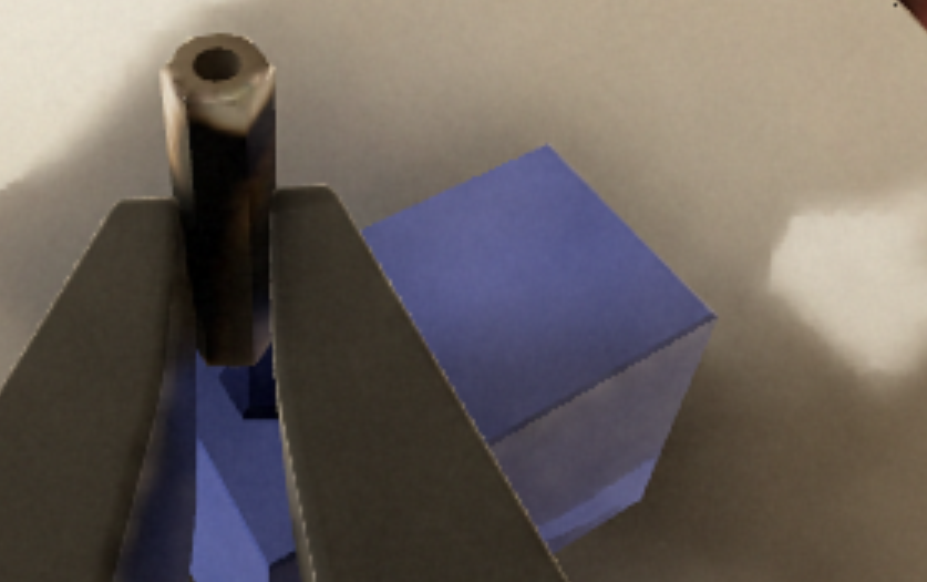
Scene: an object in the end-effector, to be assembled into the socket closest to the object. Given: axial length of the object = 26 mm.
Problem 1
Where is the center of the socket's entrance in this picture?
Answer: (273, 376)

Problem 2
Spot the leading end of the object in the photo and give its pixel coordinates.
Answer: (232, 334)

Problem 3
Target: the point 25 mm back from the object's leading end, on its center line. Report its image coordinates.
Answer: (217, 78)

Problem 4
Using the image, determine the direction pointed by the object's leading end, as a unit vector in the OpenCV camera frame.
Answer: [-0.01, 0.75, 0.66]

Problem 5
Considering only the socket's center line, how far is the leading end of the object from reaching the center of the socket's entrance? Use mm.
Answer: 8.7 mm

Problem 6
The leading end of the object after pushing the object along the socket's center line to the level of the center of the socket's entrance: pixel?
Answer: (234, 401)

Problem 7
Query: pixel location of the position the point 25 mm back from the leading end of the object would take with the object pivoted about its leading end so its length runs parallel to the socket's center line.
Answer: (221, 78)

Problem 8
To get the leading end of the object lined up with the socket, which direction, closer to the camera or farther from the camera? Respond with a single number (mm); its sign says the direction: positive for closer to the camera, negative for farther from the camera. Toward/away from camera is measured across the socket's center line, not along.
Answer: -2.0

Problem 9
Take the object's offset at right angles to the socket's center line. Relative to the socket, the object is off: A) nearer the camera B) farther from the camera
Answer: A

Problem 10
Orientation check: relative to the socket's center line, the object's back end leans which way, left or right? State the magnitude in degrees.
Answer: 0°

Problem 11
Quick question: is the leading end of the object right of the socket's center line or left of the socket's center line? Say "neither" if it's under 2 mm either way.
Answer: left

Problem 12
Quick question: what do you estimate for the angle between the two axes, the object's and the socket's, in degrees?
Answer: 0°
